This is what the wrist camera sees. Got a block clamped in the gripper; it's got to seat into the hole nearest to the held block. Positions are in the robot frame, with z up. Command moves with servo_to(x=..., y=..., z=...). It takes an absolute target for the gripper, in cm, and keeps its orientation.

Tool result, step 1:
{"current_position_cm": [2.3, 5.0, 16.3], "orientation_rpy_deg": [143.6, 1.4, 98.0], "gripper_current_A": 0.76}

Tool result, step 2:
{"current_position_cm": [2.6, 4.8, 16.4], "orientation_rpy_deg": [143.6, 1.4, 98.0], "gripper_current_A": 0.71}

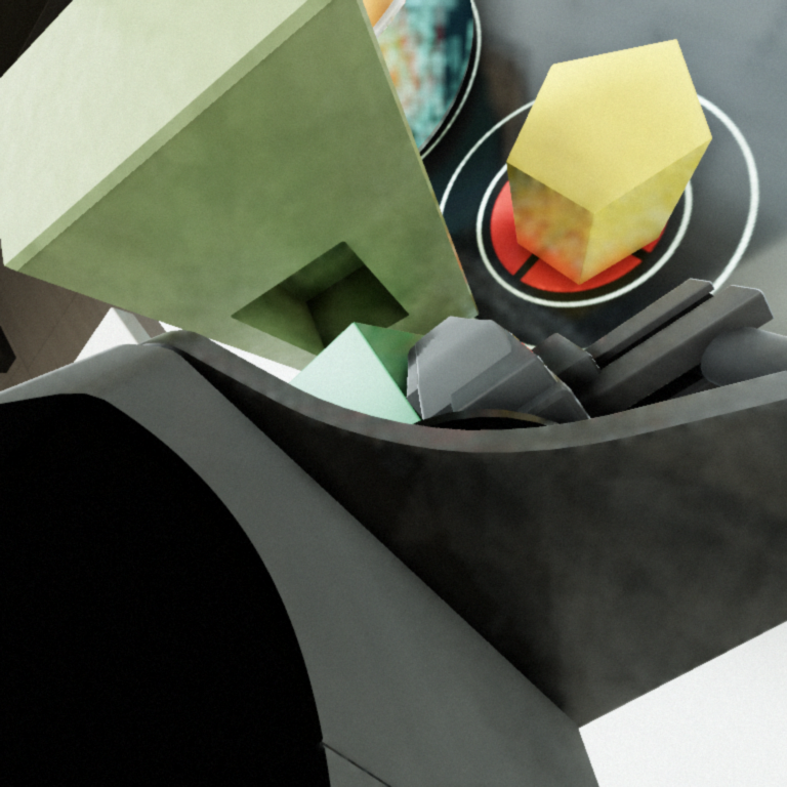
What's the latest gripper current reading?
0.71 A
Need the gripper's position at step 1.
[2.3, 5.0, 16.3]
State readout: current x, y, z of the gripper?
[2.6, 4.8, 16.4]
